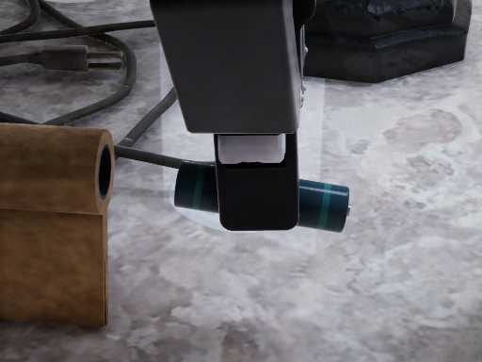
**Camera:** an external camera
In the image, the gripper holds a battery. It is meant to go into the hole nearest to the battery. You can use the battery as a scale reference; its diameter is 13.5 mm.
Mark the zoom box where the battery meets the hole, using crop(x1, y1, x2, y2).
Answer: crop(80, 30, 370, 320)
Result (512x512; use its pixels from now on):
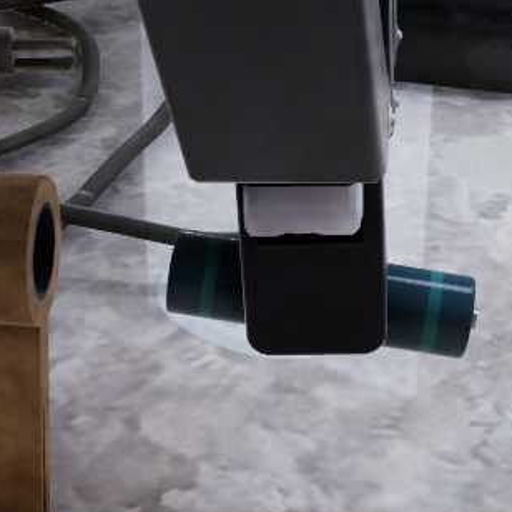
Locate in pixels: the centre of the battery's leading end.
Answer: (170, 270)
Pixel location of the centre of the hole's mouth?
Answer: (44, 251)
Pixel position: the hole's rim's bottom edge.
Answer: (41, 295)
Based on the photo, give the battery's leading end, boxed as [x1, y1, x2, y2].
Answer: [163, 229, 177, 311]
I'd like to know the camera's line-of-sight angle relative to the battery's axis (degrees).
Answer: 86 degrees
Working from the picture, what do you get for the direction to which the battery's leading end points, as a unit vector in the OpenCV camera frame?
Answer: [-0.99, -0.16, 0.00]
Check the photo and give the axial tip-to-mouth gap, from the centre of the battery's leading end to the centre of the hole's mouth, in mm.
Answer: 20 mm
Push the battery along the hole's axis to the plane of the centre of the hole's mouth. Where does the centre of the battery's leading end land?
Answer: (47, 262)
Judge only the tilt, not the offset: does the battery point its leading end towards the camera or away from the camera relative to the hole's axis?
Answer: Towards
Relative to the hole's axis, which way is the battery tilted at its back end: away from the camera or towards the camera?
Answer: Away
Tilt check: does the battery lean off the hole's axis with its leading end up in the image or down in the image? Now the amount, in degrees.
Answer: Up, 5 degrees
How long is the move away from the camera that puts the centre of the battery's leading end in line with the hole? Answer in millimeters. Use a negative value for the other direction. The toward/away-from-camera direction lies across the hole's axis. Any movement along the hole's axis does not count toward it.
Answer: -3
